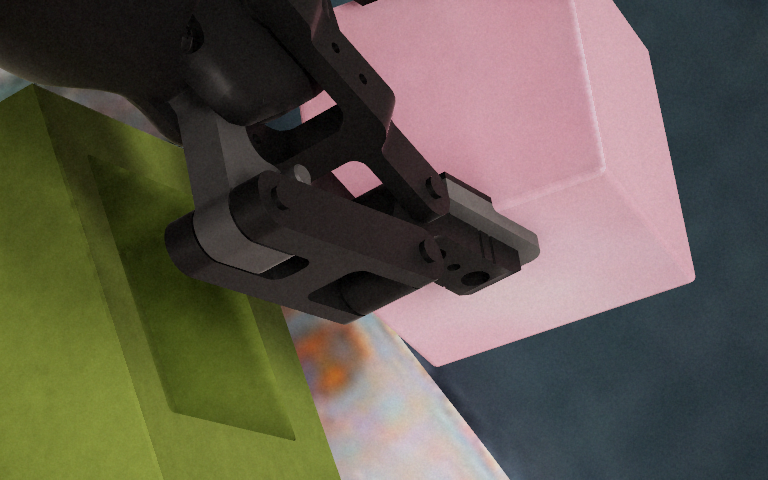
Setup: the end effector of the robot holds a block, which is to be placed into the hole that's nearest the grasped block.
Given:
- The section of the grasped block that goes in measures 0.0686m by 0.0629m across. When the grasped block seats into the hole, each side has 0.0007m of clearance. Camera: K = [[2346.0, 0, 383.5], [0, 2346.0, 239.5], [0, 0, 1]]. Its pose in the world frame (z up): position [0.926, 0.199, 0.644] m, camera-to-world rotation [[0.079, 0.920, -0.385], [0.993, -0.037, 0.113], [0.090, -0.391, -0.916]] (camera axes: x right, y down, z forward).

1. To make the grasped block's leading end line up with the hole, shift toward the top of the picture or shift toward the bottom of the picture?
Down
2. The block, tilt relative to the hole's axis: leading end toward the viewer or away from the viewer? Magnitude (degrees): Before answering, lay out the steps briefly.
Leading end at [361, 199]
50 mm back along its center line: [550, 129]
If it were straight, that would be at [538, 105]
The difference has a component of 0.5 px away from the viewer
At about 1.01 px/mm, that's 0.5 / 1.01 = 0.5 mm
Its rear end leans asin(0.5 / 50) = 1° that way, so its leading end points toward the viewer
So: Toward, 1°
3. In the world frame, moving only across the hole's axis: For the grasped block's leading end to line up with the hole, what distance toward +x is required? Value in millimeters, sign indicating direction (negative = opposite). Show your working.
Move toward the bottom of the picture ≈ 3.2 mm, along [0.84, 0.43, -0.32]
Move away from the viewer ≈ 6.8 mm, along [-0.49, 0.39, -0.78]
x: 3.2 × 0.84 + 6.8 × -0.49 = -0.6 mm
So: -0.6
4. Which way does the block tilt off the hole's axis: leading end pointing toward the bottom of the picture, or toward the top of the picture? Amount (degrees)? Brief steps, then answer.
Leading end at [361, 199]
50 mm back along its center line: [550, 129]
If it were straight, that would be at [538, 105]
The difference has a component of 26.9 px toward the bottom of the picture
At about 4.24 px/mm, that's 26.9 / 4.24 = 6.3 mm
Its rear end leans asin(6.3 / 50) = 7° that way, so its leading end points toward the top of the picture
So: Up, 7°
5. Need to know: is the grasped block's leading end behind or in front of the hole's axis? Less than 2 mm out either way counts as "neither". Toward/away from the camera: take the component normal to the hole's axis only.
In front
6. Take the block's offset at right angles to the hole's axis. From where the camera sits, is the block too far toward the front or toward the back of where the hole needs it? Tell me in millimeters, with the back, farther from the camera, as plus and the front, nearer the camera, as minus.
-6.8 mm
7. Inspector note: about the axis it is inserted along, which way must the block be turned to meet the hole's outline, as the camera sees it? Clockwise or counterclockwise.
counterclockwise
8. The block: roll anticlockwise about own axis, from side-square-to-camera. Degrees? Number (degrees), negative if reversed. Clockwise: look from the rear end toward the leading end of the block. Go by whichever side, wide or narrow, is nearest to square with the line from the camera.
-32
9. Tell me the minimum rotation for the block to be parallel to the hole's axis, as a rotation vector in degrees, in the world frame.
[4, -3, 6]
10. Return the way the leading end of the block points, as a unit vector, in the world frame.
[0.11, -0.87, -0.49]
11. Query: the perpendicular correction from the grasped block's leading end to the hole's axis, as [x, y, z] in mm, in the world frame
[-0.7, 4.0, -6.3]
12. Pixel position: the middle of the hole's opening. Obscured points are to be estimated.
[194, 301]
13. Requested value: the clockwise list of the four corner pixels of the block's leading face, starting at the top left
[285, 22], [395, 137], [434, 370], [321, 270]
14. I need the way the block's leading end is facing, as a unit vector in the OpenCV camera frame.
[-0.90, 0.32, 0.31]
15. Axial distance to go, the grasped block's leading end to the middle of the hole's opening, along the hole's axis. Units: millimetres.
54.4 mm
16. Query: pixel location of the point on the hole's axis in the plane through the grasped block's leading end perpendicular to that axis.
[375, 206]
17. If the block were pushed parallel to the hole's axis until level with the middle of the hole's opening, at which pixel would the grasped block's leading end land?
[178, 295]
